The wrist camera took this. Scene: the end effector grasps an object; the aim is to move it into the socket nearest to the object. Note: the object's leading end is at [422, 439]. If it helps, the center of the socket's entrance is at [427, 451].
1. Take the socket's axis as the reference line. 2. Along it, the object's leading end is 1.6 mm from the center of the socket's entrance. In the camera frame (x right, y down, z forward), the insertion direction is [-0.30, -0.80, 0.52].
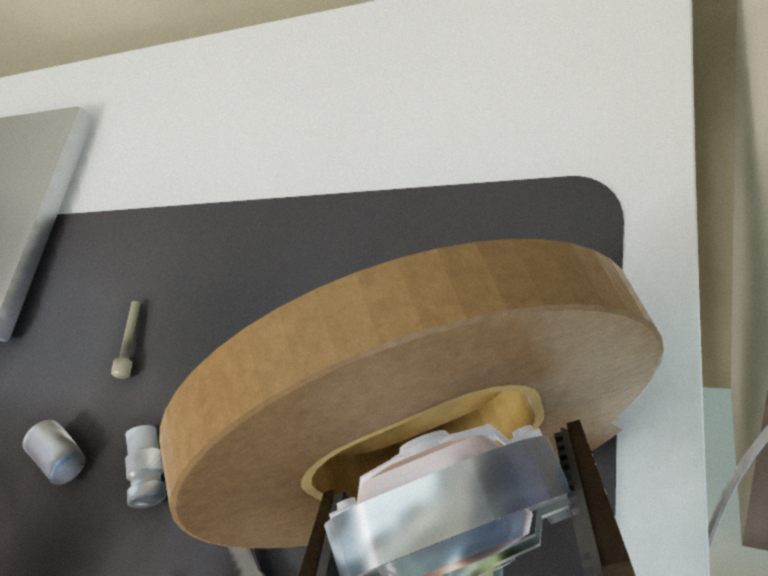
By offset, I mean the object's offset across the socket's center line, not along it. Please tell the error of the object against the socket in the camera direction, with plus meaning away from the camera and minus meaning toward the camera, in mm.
-15.6 mm

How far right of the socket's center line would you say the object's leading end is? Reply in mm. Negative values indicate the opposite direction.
-0.1

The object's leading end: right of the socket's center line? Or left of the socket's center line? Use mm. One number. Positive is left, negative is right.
0.1

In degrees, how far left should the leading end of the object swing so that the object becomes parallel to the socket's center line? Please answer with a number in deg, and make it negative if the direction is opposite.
-1

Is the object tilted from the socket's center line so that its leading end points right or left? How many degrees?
Left, 1°

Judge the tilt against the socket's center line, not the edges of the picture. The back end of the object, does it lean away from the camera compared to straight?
Yes

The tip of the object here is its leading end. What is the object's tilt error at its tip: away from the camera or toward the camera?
The tip is off by 10° toward the camera.

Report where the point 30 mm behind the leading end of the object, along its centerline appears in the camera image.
[465, 552]

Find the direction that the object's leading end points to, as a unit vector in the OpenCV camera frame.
[-0.34, -0.87, 0.36]

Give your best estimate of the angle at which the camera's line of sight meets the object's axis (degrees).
81°

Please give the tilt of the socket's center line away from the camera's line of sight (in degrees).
72°

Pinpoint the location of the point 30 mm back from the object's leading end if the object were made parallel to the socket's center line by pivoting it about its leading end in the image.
[462, 551]

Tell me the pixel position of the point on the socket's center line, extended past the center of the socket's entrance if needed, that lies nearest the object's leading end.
[429, 457]

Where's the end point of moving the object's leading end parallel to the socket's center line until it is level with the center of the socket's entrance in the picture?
[420, 434]

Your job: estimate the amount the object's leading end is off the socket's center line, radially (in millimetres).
15.6 mm
